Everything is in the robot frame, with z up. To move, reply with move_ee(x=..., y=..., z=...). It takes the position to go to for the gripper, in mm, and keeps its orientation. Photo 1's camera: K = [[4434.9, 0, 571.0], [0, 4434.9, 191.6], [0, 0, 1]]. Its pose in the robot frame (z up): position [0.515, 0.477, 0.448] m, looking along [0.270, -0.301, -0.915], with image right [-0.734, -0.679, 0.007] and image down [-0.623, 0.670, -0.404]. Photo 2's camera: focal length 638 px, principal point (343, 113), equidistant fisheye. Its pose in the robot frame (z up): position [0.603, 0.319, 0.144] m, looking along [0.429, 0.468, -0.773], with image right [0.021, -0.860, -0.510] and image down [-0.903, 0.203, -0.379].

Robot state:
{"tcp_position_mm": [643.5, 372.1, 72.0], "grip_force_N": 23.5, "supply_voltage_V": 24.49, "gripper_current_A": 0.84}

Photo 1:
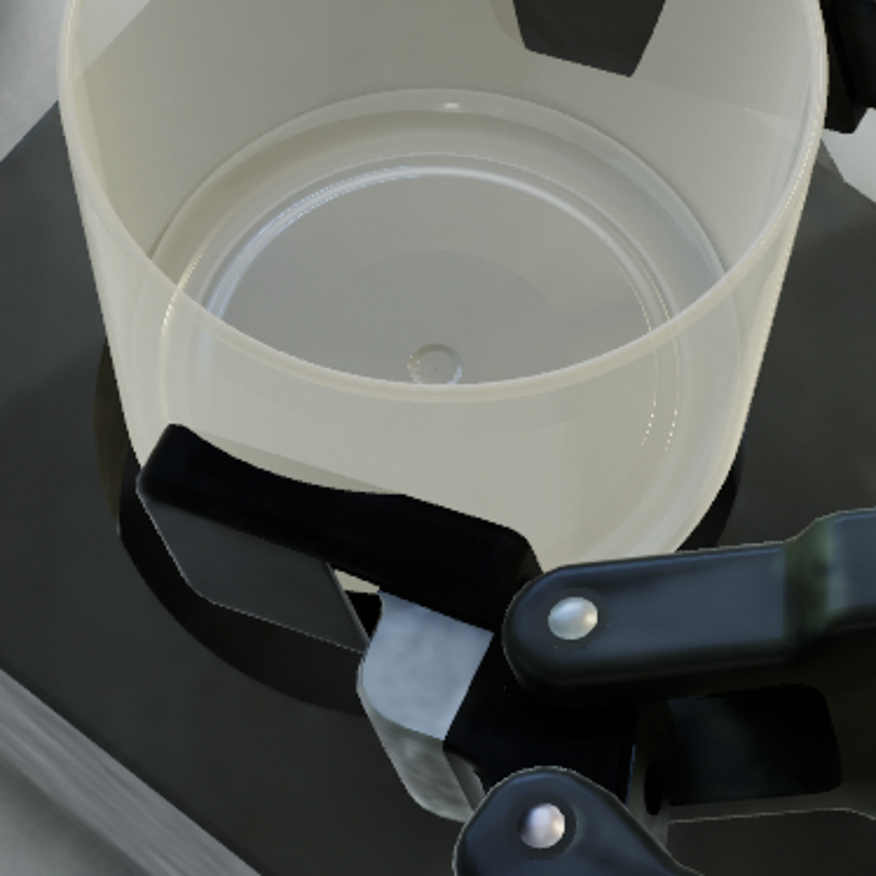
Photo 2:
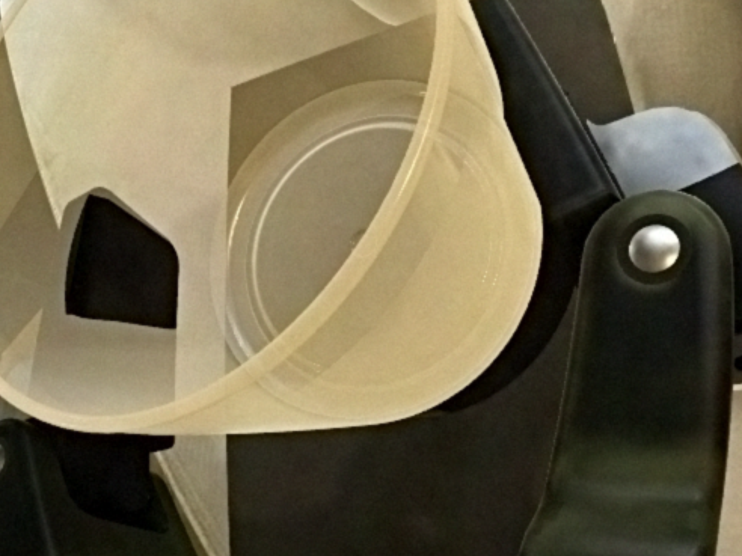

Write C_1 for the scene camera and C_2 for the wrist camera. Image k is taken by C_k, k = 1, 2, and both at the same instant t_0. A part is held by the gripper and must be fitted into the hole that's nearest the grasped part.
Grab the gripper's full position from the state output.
[643.5, 372.1, 72.0]
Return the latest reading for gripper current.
0.84 A
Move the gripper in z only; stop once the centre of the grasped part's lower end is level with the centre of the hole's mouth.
move_ee(x=643.5, y=372.1, z=56.4)
